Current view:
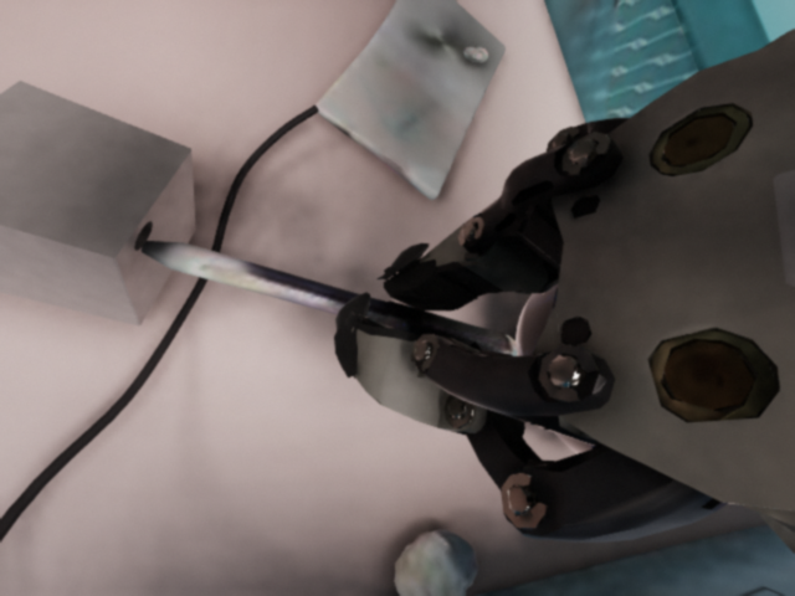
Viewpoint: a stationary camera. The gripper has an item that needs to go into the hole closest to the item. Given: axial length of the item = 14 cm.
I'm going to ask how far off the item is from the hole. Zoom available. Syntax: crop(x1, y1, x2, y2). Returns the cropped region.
crop(80, 170, 260, 350)
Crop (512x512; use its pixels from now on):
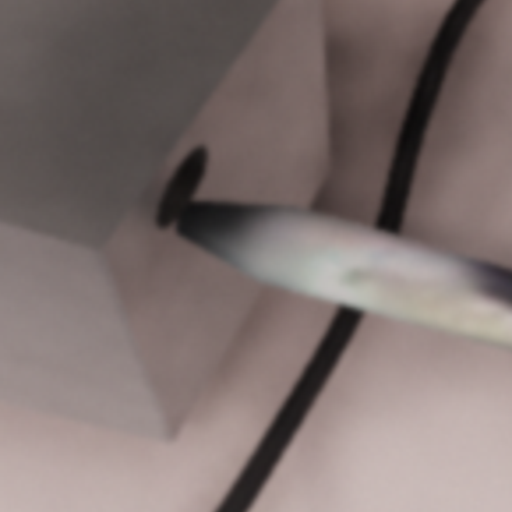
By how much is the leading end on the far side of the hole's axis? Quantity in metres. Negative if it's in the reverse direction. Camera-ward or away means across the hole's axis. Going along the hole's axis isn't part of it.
0.001
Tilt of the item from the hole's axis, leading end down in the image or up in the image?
down
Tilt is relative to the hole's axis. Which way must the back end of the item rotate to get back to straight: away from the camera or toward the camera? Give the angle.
Away from the camera, 6°
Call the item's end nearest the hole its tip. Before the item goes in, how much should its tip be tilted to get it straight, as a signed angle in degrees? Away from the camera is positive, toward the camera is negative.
-6°
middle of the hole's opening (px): (182, 186)
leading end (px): (186, 217)
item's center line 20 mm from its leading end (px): (366, 267)
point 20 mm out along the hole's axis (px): (367, 244)
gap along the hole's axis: 0.001 m
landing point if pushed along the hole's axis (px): (176, 213)
